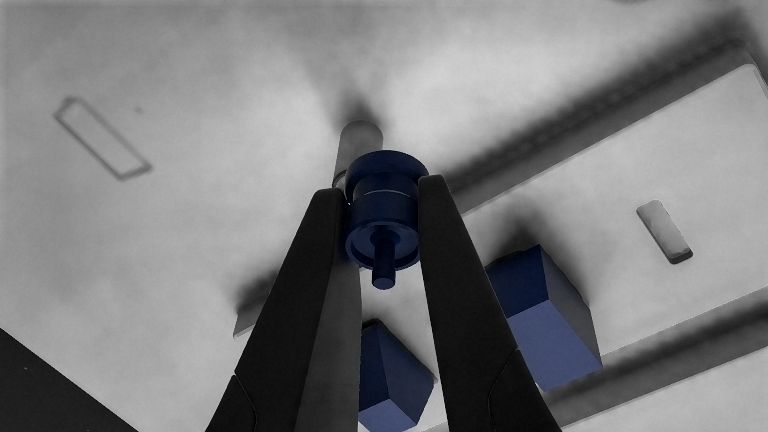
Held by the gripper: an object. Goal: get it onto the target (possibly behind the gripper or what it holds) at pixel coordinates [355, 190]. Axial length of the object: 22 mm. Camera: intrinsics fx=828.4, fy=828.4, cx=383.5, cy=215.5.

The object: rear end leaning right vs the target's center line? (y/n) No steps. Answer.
yes
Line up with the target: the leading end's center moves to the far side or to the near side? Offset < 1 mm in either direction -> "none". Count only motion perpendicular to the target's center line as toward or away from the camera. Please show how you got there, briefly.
Leading end at (387, 179), target at (355, 190)
Gap along the axis ≈ 2.0 mm
Pushed straight on, it lands at (388, 172)
Its miss has a component of 20.7 px to the near side
Scale that way ≈ 4.76 px/mm
Offset = 20.7 / 4.76 = 4.3 mm
So: far side
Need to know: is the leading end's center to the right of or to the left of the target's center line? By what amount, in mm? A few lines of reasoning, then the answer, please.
Leading end at (387, 179), target at (355, 190)
Gap along the axis ≈ 2.0 mm
Pushed straight on, it lands at (388, 172)
Its miss has a component of 30.7 px right
Scale that way ≈ 5.77 px/mm
Offset = 30.7 / 5.77 = 5.3 mm
So: right, 5.3 mm
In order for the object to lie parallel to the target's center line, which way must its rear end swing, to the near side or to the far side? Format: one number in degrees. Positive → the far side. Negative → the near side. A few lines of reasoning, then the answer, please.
If it were straight, the object would be seen about 34° from end-on
It's seen about 46° from end-on
Its rear end leans 46 - 34 = 12° to the far side, so its leading end points to the near side
So: -12
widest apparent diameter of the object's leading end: 85 px
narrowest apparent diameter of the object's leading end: 60 px
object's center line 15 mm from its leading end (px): (384, 246)
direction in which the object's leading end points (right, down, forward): [0.03, -0.74, 0.67]
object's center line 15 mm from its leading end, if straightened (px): (383, 233)
